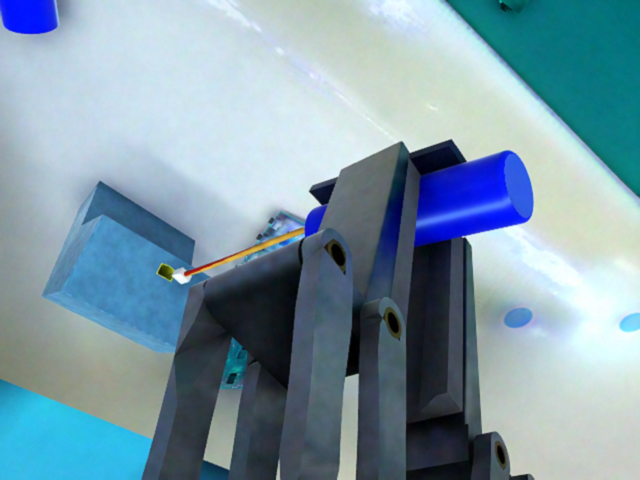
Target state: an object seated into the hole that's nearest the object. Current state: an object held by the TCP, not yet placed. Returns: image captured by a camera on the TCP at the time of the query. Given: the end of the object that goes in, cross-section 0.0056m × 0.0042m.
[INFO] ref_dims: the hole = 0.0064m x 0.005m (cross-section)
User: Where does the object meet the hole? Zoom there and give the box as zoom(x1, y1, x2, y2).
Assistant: zoom(120, 240, 220, 340)
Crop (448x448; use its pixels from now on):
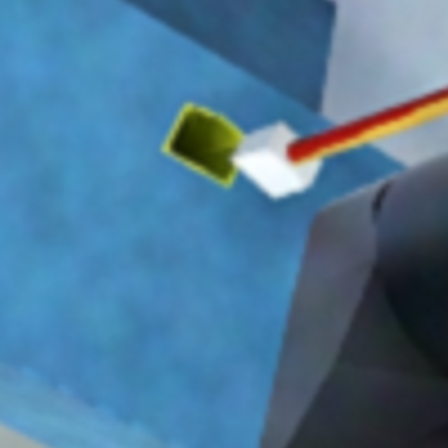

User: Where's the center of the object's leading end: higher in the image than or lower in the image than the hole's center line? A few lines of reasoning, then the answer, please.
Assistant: Leading end at [259, 165], hole at [208, 142]
Gap along the axis ≈ 5.5 mm
Pushed straight in, it lands at [233, 170]
Its miss has a component of 33.5 px toward the bottom of the picture
Scale that way ≈ 10.84 px/mm
Offset = 33.5 / 10.84 = 3.1 mm
So: lower

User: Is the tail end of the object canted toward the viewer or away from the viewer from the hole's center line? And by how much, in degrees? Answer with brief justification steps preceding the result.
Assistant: If it were straight, the object would be seen about 26° from end-on
It's seen about 37° from end-on
Its tail end leans 37 - 26 = 11° away from the viewer, so its leading end points toward the viewer
So: 11° away

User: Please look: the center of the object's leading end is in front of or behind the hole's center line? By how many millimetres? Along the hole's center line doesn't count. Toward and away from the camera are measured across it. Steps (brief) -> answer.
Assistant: Leading end at [259, 165], hole at [208, 142]
Gap along the axis ≈ 5.5 mm
Pushed straight in, it lands at [233, 170]
Its miss has a component of 17.6 px away from the viewer
Scale that way ≈ 10.12 px/mm
Offset = 17.6 / 10.12 = 1.7 mm
So: 1.7 mm behind

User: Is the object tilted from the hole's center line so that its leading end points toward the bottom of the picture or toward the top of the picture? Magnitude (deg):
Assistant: 1° down

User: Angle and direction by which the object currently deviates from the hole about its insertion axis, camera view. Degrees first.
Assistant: 10° clockwise

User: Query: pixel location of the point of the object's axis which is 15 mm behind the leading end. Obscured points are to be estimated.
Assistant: [363, 138]

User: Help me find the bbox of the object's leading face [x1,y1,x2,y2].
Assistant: [229, 130, 289, 199]

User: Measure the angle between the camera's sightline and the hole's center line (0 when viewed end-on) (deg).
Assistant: 25
